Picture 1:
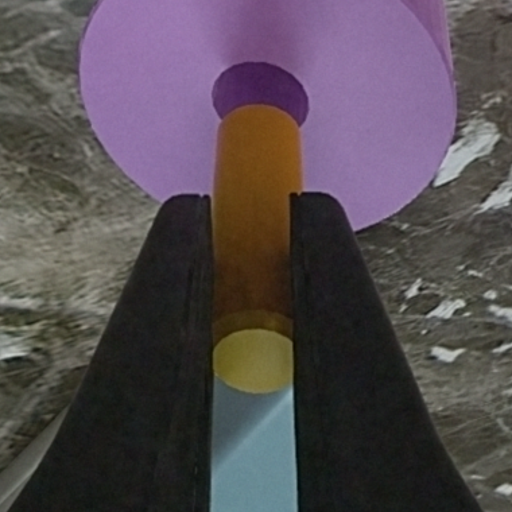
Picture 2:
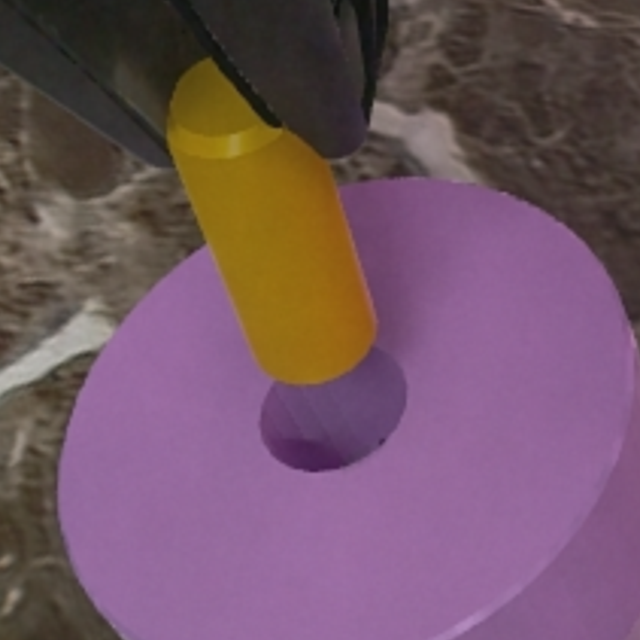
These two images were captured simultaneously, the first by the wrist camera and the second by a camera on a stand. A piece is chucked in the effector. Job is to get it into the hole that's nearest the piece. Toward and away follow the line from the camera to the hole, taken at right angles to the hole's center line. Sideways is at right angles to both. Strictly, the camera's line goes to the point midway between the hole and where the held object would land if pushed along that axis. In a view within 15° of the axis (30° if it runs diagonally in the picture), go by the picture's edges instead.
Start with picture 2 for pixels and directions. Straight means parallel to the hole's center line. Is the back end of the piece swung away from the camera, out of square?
No
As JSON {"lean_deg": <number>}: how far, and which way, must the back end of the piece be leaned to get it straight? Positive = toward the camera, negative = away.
{"lean_deg": -3.0}
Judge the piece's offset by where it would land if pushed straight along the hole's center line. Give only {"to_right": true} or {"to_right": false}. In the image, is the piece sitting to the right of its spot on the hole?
{"to_right": true}
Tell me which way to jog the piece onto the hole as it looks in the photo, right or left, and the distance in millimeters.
Left, 1.7 millimeters
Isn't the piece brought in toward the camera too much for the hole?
No
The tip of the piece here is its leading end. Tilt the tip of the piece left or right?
Right
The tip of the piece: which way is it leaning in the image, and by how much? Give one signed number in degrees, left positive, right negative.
6.3°
